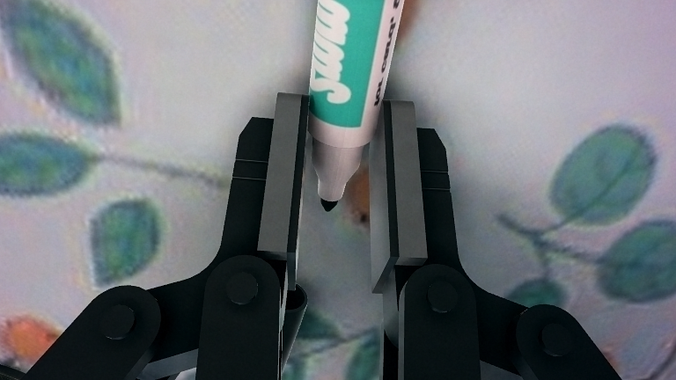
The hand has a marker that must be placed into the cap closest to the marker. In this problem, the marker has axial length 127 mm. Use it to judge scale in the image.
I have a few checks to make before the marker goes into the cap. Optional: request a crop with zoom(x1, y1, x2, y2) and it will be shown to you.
zoom(100, 40, 440, 380)
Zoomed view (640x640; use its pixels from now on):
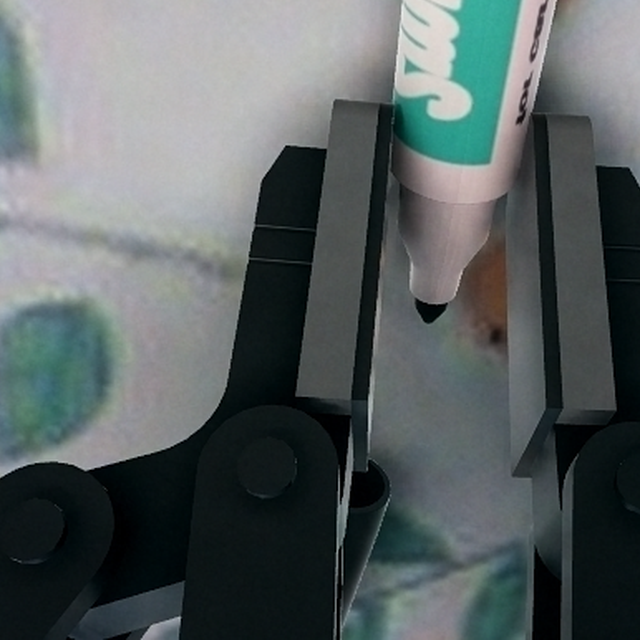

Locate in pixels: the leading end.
(428, 319)

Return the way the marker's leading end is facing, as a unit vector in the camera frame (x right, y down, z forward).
[-0.13, 0.74, 0.66]

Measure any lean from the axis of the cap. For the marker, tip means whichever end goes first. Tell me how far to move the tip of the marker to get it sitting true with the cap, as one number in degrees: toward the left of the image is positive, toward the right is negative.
7°

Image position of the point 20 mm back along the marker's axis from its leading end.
(446, 207)

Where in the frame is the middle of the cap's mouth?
(345, 479)

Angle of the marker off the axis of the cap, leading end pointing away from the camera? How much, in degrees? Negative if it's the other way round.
15

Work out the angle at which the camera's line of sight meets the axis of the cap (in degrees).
50

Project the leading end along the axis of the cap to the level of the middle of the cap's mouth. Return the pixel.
(371, 496)

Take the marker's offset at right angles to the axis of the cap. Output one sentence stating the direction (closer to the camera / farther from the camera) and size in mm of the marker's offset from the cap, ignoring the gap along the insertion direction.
The marker is 2.2 mm closer to the camera.
